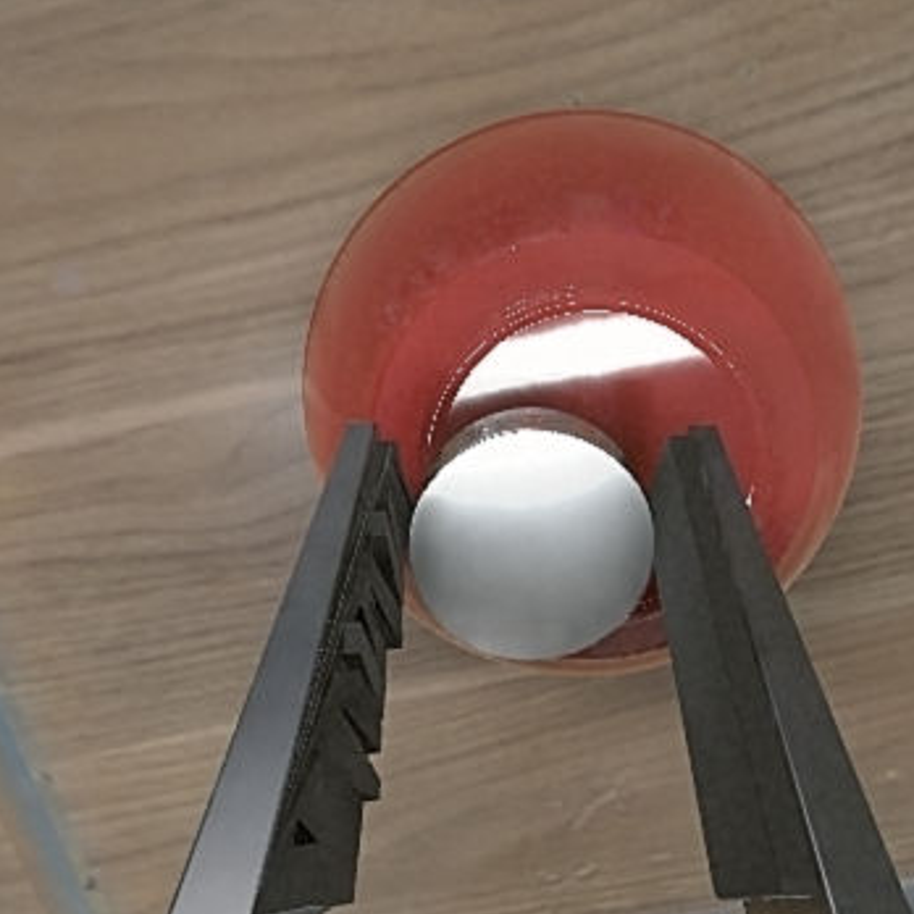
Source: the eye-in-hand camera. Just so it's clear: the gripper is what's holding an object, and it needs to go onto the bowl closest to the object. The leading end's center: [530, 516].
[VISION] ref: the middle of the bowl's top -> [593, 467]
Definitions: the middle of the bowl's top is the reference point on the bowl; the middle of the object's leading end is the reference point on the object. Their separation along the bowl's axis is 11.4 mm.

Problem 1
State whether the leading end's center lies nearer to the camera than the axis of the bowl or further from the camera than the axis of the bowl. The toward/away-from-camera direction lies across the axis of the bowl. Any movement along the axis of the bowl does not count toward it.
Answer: further
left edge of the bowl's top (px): [436, 478]
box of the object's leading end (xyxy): [418, 408, 641, 616]
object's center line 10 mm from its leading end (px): [532, 542]
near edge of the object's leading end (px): [520, 407]
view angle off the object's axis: 23°
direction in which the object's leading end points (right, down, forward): [-0.05, -0.20, 0.98]
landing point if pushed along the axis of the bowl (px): [532, 493]
